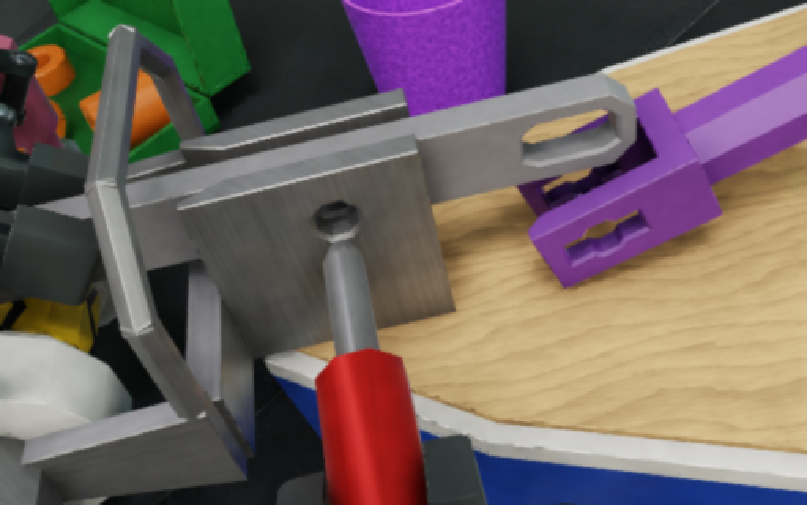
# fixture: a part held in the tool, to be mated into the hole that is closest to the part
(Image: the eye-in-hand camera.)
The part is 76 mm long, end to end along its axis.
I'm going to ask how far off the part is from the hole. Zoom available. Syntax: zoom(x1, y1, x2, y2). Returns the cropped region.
zoom(220, 170, 410, 360)
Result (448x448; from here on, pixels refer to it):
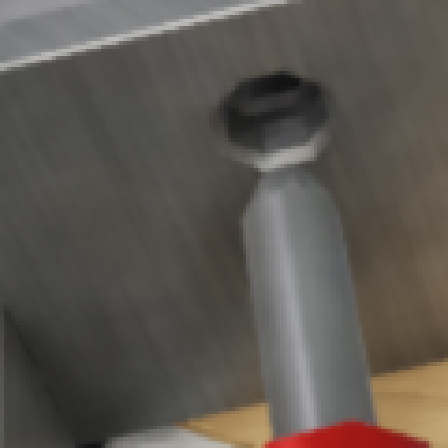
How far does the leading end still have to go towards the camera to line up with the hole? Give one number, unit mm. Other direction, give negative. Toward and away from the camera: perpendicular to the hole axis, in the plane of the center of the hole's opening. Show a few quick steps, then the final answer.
Leading end at [284, 180], hole at [275, 120]
Gap along the axis ≈ 5.9 mm
Pushed straight in, it lands at [278, 134]
Its miss has a component of 14.1 px farther from the camera
Scale that way ≈ 8.17 px/mm
Offset = 14.1 / 8.17 = 1.7 mm
=> 1.7
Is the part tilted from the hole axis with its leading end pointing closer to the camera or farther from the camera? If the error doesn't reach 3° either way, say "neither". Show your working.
If it were straight, the part would be seen about 45° from end-on
It's seen about 46° from end-on
Its tail end leans 46 - 45 = 1° farther from the camera, so its leading end points closer to the camera
=> neither
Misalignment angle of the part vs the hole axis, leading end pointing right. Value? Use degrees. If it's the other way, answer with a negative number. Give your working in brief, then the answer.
Leading end at [284, 180]
20 mm back along its center line: [313, 355]
If it were straight, that would be at [305, 355]
The difference has a component of 7.2 px right
At about 12.43 px/mm, that's 7.2 / 12.43 = 0.6 mm
Its tail end leans asin(0.6 / 20) = 2° that way, so its leading end points left
=> -2
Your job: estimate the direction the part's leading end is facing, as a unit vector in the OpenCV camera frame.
[-0.16, -0.71, 0.68]
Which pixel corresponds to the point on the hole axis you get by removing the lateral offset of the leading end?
[281, 166]
